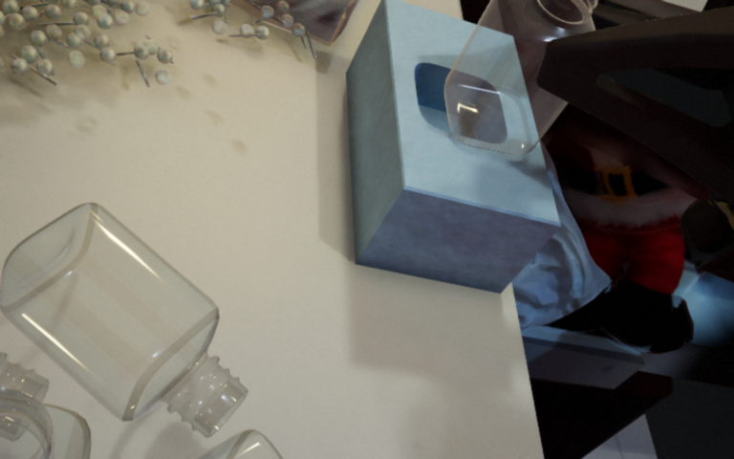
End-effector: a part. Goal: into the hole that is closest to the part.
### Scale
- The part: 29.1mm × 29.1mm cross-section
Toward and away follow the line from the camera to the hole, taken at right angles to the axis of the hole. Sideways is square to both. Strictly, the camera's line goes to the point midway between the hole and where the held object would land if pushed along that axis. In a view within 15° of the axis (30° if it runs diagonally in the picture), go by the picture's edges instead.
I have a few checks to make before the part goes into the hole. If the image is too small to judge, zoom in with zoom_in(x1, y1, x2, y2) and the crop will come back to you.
zoom_in(330, 0, 600, 270)
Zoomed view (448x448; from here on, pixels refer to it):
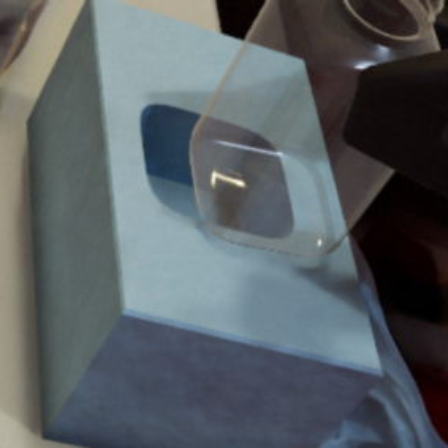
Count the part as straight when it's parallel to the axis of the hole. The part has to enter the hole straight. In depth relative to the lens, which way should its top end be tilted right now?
Away from the lens
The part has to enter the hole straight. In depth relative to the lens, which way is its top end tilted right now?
Toward the lens
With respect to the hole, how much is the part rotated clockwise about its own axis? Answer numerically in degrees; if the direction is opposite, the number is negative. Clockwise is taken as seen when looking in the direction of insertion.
-2
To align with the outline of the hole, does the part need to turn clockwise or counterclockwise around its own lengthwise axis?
Clockwise
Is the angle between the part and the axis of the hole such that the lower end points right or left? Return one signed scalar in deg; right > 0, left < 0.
1
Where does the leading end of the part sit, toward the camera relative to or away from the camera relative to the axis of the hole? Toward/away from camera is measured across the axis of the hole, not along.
Toward
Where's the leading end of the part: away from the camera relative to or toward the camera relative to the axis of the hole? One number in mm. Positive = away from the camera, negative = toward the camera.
-2
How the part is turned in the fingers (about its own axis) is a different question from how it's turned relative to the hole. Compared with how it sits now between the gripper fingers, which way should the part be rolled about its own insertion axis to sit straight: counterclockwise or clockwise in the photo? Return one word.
clockwise
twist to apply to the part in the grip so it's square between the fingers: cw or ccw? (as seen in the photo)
cw
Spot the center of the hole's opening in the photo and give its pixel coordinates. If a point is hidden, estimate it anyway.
[216, 170]
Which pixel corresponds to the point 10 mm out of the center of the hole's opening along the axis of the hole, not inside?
[241, 131]
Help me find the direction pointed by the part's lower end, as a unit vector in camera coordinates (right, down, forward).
[-0.32, 0.56, 0.77]
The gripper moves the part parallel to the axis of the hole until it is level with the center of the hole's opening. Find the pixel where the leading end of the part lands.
[254, 203]
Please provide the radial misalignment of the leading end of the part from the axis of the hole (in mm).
10
